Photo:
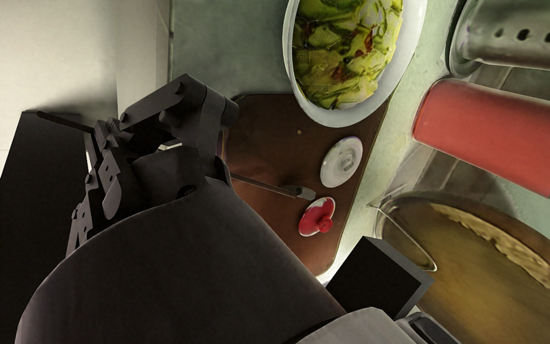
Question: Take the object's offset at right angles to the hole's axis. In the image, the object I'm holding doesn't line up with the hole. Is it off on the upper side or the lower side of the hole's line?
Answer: lower
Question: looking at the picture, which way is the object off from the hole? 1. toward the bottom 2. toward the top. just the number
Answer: 1
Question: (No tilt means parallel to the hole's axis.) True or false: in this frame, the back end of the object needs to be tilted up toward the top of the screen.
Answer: True
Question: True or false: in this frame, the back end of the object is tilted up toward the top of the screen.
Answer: False
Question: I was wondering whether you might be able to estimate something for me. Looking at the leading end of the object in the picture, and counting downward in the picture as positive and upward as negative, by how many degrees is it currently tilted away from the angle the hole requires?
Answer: -2°
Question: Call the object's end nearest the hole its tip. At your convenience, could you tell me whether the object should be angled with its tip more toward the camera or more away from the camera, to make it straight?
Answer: Toward
